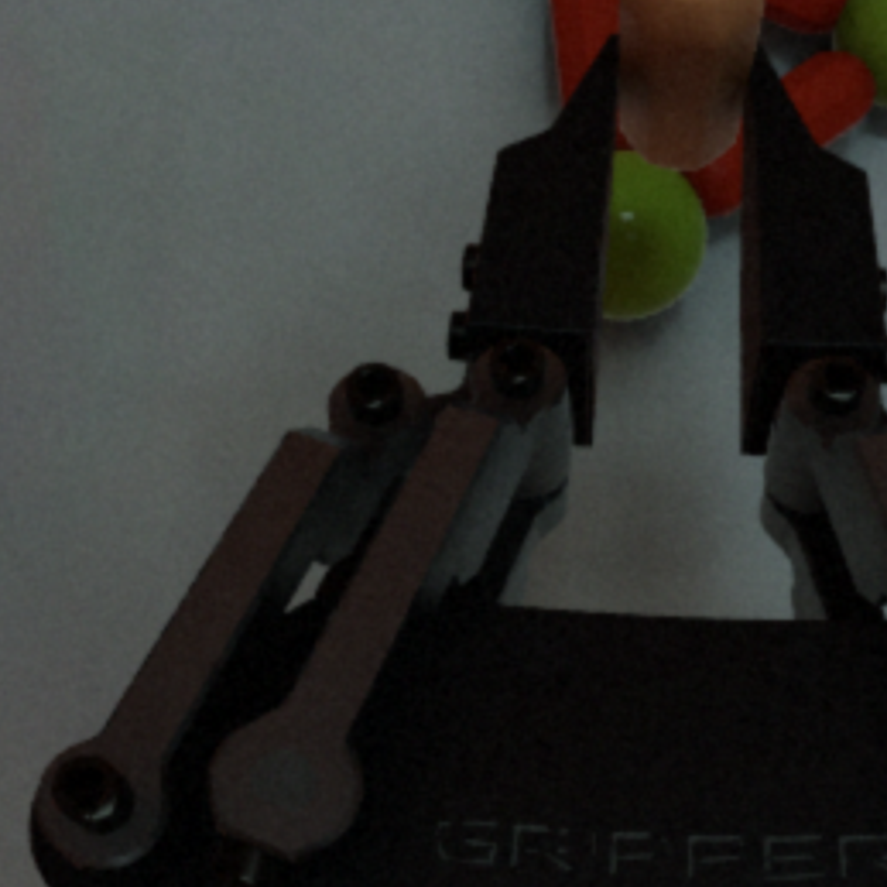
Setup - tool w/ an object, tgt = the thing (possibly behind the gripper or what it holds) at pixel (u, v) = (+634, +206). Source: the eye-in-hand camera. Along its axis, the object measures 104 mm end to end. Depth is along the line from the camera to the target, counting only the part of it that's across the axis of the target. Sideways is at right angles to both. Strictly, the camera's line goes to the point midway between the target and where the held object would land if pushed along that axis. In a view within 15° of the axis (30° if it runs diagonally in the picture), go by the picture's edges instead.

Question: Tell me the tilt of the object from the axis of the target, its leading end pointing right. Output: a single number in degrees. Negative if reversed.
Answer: 8
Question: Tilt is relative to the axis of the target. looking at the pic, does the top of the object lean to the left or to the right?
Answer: left
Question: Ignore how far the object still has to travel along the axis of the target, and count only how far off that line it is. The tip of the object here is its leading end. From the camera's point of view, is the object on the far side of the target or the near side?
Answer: The near side
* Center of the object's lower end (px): [671, 193]
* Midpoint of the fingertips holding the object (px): [684, 47]
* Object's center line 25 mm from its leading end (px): [677, 134]
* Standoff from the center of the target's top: 20.2 mm
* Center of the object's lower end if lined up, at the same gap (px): [651, 166]
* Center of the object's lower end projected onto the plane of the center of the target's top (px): [652, 230]
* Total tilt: 8°
